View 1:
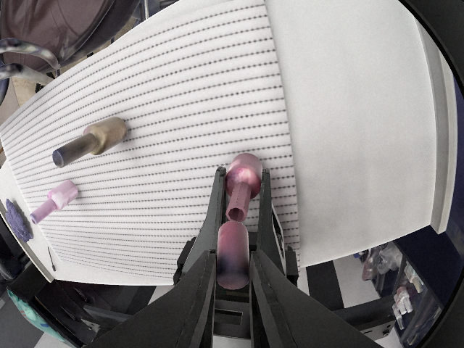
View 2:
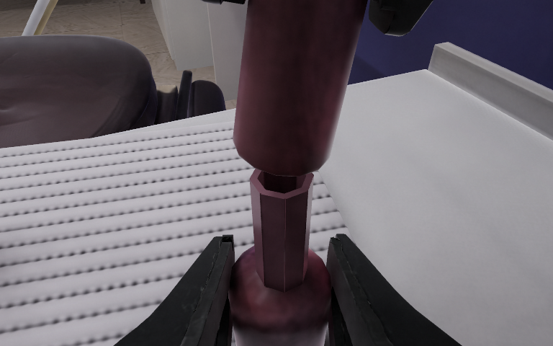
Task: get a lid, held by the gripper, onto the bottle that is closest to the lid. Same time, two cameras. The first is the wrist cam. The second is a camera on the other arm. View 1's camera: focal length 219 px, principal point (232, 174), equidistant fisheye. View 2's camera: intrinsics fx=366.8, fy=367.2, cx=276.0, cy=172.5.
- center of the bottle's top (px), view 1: (236, 214)
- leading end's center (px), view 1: (233, 232)
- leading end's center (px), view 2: (281, 148)
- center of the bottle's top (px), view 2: (282, 176)
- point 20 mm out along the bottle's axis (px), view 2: (283, 80)
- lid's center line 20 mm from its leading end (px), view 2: (303, 23)
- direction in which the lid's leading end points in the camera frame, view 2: [-0.14, 0.78, 0.60]
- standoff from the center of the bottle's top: 10.2 mm
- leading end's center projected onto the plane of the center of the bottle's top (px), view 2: (280, 193)
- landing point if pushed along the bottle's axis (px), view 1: (235, 221)

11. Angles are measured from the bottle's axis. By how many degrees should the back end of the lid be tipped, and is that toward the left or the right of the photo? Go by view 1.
8°, toward the left.

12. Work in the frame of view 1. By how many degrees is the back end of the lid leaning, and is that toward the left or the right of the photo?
8°, toward the right.

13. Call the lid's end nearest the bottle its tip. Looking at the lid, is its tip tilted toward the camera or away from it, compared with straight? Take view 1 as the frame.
away

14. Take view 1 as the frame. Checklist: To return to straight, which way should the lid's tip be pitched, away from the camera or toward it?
The tip should be pitched 3° toward the camera.

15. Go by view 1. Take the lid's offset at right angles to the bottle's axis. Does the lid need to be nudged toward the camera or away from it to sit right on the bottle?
Toward it

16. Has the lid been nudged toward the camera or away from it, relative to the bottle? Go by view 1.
Away from it
